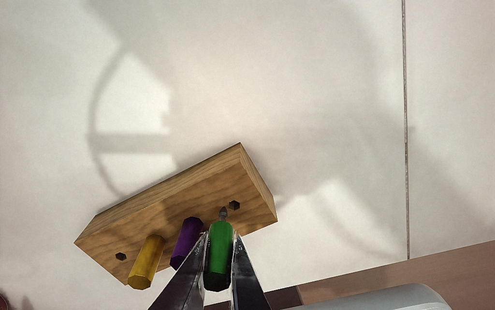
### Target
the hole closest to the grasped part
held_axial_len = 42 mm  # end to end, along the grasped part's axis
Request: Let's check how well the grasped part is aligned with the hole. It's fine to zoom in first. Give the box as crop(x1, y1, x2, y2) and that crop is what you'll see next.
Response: crop(180, 160, 280, 260)
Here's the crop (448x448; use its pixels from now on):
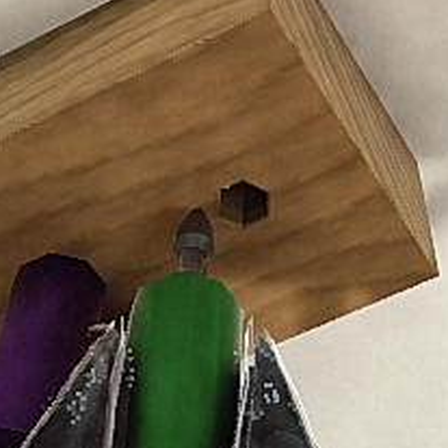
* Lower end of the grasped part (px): (197, 212)
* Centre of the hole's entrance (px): (242, 205)
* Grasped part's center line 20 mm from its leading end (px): (182, 343)

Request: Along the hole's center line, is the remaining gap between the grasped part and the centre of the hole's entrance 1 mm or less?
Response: No
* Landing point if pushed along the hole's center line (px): (199, 192)
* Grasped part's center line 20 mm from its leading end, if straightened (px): (184, 342)

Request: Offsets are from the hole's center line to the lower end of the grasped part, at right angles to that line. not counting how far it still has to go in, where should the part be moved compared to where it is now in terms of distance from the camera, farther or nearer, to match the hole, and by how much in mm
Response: farther, 1 mm

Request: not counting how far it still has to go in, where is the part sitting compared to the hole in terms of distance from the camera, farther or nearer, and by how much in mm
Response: nearer, 1 mm
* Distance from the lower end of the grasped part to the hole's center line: 5 mm
